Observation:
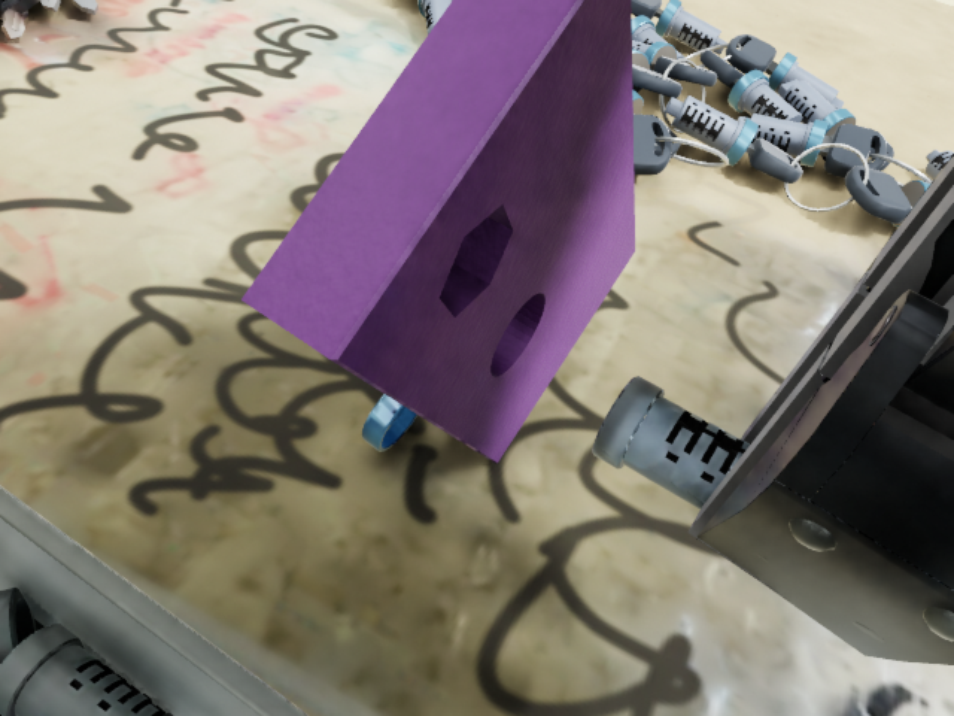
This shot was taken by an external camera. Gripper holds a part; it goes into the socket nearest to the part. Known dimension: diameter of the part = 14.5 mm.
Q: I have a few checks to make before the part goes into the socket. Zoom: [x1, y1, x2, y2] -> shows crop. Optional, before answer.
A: [400, 200, 810, 610]
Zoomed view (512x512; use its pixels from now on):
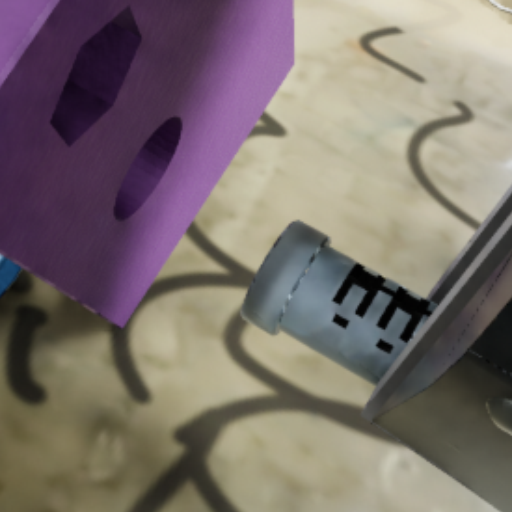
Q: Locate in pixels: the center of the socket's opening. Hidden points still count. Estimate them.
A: [148, 169]
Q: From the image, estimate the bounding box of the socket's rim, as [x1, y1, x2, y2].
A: [114, 116, 181, 220]
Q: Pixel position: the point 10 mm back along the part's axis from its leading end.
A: [338, 307]
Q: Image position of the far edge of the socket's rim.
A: [161, 178]
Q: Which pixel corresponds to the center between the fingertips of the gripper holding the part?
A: [503, 409]
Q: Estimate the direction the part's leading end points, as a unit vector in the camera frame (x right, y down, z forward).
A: [-0.82, -0.47, 0.33]
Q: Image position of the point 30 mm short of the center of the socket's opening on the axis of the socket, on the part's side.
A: [332, 278]
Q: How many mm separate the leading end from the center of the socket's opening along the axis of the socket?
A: 23.1 mm
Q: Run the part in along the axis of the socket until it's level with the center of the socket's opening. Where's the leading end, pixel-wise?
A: [121, 178]
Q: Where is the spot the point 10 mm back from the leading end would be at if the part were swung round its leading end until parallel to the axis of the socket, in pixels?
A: [337, 309]
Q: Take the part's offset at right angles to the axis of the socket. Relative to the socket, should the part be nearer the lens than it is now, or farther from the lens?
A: Farther
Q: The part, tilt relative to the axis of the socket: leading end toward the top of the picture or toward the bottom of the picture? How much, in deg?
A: 2° down
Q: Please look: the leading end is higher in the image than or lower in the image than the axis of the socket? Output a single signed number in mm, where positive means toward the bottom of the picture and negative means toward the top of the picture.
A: 3.1
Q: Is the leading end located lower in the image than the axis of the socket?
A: yes
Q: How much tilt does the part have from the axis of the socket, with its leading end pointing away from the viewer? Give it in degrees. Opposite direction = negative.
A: 1
